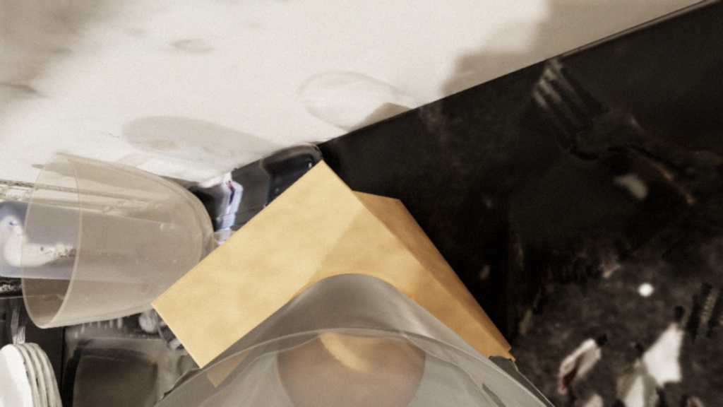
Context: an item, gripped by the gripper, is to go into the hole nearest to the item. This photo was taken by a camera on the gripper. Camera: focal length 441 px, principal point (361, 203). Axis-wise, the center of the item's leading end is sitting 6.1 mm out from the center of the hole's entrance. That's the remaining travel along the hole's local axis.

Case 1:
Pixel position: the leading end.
(351, 353)
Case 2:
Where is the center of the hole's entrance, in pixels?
(352, 353)
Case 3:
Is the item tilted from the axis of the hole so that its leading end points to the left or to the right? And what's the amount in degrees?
left, 1 degree
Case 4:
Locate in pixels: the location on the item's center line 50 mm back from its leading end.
(351, 387)
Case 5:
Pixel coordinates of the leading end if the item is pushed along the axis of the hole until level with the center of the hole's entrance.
(351, 352)
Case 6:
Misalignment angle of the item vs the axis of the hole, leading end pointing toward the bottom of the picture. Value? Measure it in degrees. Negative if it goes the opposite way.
-9
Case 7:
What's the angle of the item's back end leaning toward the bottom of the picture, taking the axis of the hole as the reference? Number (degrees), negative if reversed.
9
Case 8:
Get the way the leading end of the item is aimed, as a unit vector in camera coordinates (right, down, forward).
[-0.02, 0.13, 0.99]
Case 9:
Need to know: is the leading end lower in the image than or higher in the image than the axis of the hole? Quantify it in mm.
0 mm
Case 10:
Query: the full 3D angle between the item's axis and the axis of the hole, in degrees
9 degrees
